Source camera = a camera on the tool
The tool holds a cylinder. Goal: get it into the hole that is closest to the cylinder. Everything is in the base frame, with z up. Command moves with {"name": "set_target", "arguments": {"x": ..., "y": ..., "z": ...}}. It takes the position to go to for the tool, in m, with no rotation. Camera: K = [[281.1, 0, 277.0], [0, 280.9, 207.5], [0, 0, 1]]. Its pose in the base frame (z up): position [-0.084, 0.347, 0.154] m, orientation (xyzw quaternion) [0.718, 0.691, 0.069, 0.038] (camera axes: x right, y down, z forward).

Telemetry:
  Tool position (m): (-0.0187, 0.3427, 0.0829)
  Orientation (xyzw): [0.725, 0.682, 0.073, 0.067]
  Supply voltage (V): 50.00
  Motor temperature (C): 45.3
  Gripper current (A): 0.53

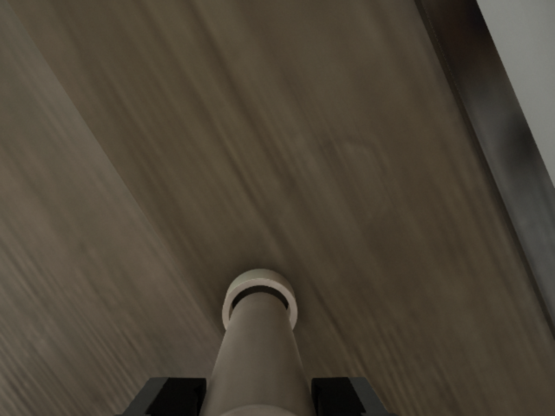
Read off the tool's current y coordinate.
0.3427
